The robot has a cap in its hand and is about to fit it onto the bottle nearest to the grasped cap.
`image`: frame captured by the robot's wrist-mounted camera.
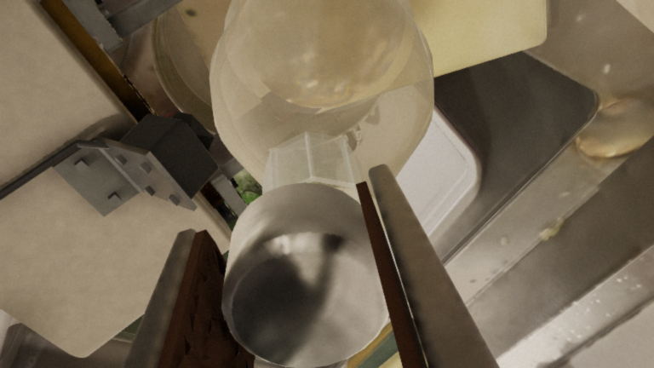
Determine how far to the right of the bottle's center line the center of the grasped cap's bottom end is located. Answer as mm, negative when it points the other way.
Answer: -3

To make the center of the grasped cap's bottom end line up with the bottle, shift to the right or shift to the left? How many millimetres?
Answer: 3 mm right

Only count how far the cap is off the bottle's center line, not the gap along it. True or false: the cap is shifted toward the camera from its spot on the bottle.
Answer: True

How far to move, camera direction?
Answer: 3 mm away from the camera.

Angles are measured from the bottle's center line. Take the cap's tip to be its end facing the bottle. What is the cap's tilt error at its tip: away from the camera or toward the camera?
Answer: The tip is off by 15° away from the camera.

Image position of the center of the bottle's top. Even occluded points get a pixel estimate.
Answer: (317, 218)

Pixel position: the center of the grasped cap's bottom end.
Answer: (304, 247)

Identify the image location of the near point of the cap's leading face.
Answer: (297, 182)

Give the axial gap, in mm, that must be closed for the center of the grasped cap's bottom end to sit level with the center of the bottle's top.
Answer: 11 mm

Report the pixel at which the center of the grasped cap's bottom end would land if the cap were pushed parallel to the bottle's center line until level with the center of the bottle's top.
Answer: (300, 210)

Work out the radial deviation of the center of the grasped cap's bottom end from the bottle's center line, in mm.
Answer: 4

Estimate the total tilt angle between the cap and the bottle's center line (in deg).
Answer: 15
